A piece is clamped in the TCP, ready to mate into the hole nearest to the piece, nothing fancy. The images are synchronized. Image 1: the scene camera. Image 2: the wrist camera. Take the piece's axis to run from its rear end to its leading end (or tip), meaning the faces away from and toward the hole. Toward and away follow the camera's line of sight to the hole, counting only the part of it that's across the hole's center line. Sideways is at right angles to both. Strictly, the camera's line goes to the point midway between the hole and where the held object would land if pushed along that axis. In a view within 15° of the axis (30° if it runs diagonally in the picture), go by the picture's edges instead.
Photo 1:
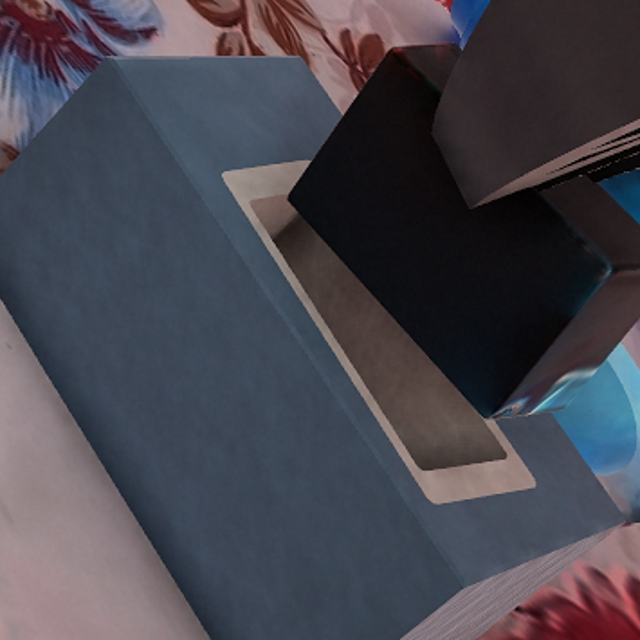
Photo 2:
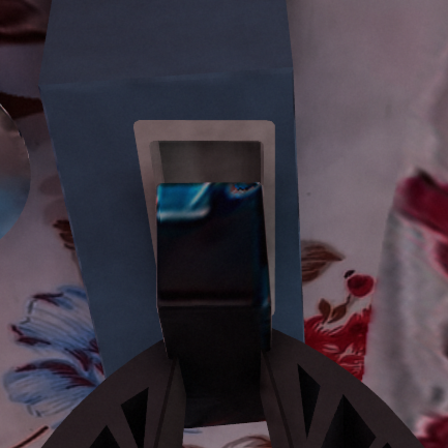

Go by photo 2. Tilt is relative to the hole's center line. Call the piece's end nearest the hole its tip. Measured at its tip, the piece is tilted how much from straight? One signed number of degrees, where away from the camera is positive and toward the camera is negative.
-9°

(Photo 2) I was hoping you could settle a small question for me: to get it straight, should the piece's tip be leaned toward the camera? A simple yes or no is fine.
No

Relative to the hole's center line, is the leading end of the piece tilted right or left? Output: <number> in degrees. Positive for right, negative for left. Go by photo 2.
-1

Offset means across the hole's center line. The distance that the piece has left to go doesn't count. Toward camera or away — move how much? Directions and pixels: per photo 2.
1.7 mm away from the camera.

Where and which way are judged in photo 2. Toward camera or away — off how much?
1.7 mm toward the camera.

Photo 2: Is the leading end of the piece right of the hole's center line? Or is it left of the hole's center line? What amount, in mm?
Right, 0.3 mm
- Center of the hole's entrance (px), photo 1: (373, 328)
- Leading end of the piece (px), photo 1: (417, 304)
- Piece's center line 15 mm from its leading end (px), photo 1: (482, 218)
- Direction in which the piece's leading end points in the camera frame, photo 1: [-0.53, 0.72, 0.45]
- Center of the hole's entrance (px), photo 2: (215, 227)
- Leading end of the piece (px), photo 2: (217, 249)
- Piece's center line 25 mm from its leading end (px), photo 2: (222, 365)
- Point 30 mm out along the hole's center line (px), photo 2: (218, 346)
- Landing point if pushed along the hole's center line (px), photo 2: (216, 220)
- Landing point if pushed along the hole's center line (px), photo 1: (379, 339)
